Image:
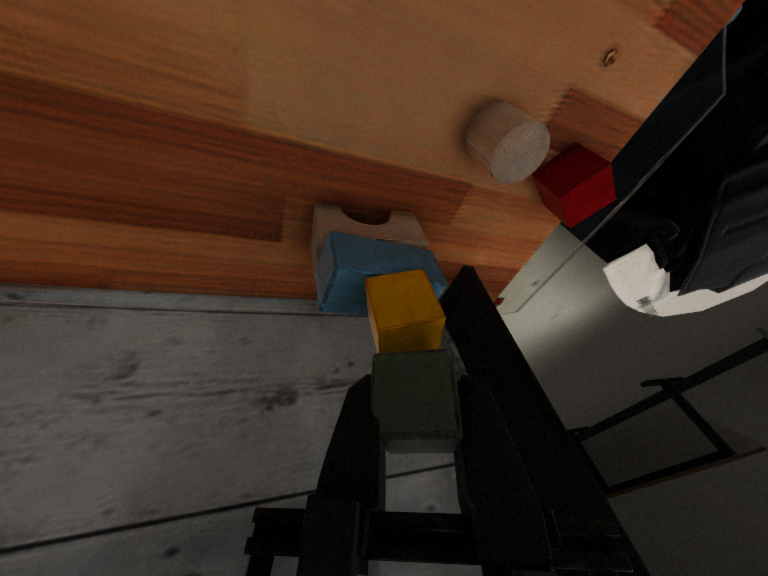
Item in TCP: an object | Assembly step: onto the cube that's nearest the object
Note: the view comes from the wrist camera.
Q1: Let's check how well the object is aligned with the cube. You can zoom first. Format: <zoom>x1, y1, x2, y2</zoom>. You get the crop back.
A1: <zoom>290, 280, 530, 520</zoom>
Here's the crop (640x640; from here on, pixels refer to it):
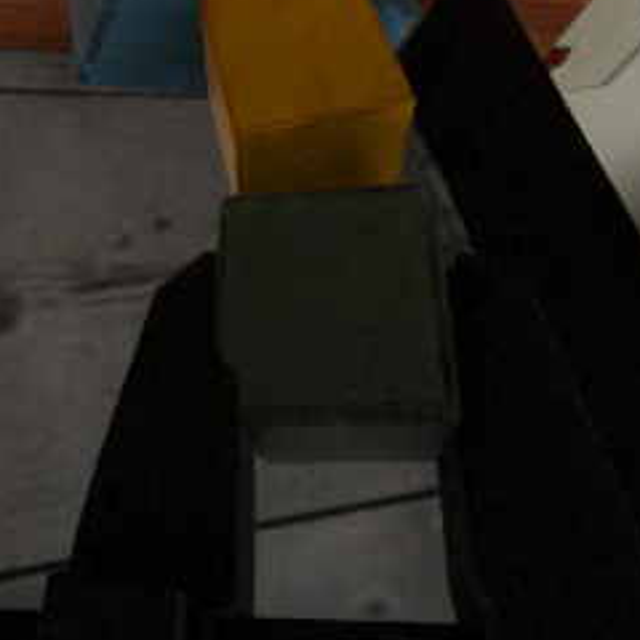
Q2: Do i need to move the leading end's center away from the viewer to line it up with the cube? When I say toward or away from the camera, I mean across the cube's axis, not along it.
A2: Yes
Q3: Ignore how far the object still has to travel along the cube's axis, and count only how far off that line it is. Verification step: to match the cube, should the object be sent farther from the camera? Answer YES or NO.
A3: YES
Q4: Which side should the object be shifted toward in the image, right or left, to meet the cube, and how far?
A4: Right, 1 mm
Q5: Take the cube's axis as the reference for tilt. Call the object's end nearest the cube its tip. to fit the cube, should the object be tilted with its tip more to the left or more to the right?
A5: left
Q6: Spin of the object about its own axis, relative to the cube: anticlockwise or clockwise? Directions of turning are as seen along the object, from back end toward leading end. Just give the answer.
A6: Anticlockwise
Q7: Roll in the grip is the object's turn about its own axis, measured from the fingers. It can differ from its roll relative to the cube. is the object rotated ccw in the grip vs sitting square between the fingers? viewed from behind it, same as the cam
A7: yes
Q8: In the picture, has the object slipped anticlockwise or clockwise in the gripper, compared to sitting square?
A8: anticlockwise
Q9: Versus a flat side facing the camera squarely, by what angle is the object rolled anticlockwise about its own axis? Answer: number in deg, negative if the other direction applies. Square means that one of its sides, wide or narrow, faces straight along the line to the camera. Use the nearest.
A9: +6.7
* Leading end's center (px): x=337, y=228
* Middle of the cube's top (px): x=323, y=169
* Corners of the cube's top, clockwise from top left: x=233, y=136, x=419, y=99, x=397, y=196, x=239, y=231
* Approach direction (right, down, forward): [-0.22, -0.72, 0.66]
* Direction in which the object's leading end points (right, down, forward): [0.03, -0.80, 0.60]
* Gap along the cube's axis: 11 mm
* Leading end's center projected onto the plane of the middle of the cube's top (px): x=316, y=166
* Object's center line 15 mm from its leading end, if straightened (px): x=370, y=327
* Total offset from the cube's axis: 2 mm
